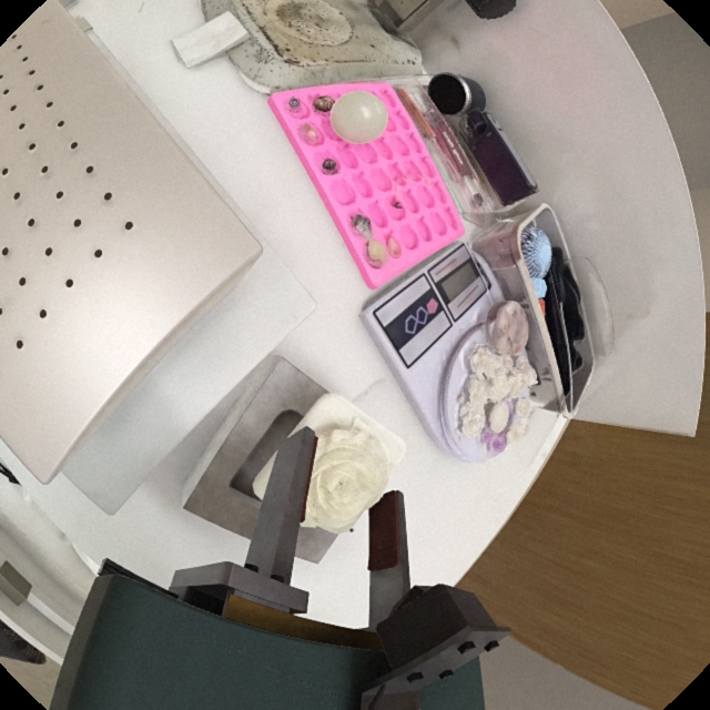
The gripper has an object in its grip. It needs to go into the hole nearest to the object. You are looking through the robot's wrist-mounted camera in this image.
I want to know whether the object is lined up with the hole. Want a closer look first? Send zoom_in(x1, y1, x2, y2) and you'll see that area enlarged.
zoom_in(140, 280, 450, 590)
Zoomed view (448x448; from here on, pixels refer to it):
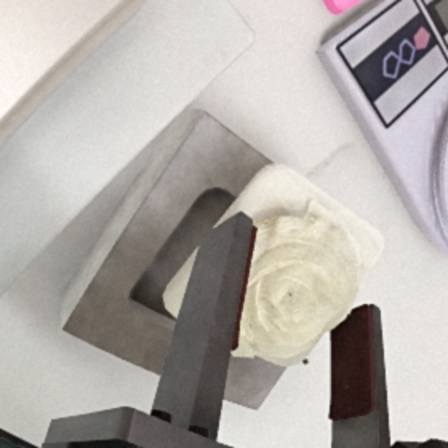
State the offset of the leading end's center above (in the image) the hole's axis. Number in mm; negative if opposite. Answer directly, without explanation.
+19.0
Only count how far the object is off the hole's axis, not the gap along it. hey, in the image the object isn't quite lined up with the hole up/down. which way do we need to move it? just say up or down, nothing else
down
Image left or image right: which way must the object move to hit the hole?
Image left
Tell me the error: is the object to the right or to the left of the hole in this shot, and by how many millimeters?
To the right, 5.0 millimeters
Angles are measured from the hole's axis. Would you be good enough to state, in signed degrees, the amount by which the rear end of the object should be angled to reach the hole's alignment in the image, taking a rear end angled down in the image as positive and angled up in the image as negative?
-3°
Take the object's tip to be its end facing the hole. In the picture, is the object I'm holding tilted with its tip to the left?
No
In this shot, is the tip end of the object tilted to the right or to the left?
It's tilted to the right.
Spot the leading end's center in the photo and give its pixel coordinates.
(279, 270)
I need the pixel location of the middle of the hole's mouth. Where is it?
(223, 276)
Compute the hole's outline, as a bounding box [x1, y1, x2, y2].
[121, 174, 315, 360]
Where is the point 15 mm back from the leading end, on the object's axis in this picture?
(297, 288)
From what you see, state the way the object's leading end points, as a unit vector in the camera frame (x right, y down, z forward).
[-0.43, -0.09, 0.90]
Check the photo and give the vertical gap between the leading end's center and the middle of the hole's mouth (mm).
46.6
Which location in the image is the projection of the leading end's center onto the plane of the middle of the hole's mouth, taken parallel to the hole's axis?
(232, 234)
